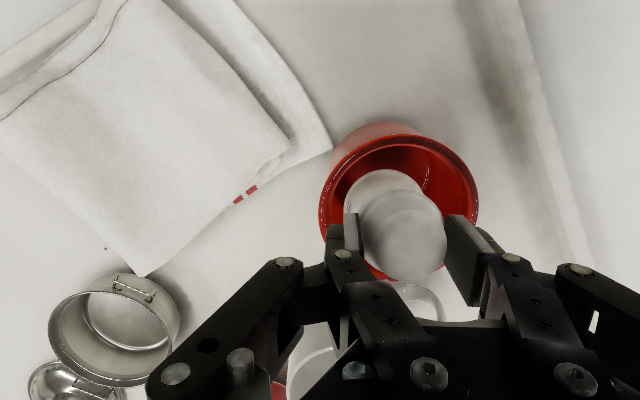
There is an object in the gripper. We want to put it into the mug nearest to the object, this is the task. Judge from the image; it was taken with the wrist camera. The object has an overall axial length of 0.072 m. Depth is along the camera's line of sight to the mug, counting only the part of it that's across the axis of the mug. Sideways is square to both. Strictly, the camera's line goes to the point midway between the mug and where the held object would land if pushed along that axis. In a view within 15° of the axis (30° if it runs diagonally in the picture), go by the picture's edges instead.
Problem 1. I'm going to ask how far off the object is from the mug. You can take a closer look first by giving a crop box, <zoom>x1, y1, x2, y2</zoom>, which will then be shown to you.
<zoom>220, 40, 540, 360</zoom>
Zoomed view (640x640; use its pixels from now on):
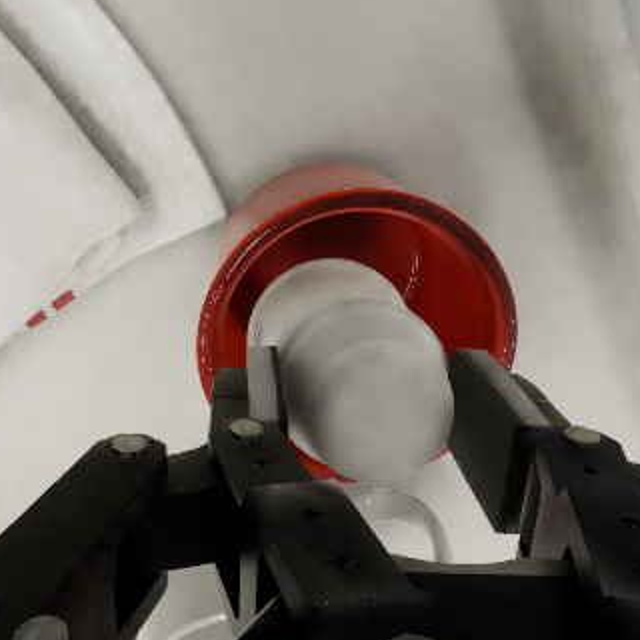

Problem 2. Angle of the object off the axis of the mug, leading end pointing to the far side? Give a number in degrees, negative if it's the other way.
11

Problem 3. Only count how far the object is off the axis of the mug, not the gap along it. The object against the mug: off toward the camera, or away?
toward the camera

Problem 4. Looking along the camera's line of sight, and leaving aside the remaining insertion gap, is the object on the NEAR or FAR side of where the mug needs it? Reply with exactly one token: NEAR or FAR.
NEAR

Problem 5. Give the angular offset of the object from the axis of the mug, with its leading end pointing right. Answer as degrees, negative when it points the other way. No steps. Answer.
-4

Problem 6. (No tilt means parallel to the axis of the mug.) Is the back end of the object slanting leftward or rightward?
It slants rightward.

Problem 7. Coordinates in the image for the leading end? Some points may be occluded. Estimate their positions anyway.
(328, 339)

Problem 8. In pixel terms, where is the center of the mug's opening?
(354, 349)

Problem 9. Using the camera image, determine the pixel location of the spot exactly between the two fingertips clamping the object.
(359, 387)

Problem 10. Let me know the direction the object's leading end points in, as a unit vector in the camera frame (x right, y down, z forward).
[0.02, -0.18, 0.98]

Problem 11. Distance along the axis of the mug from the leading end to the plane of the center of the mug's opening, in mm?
4.5 mm

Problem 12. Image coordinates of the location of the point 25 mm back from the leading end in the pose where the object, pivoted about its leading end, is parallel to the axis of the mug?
(343, 378)

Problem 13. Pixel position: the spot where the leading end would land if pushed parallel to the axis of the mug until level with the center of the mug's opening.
(326, 333)

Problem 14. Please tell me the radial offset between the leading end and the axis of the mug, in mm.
9.6
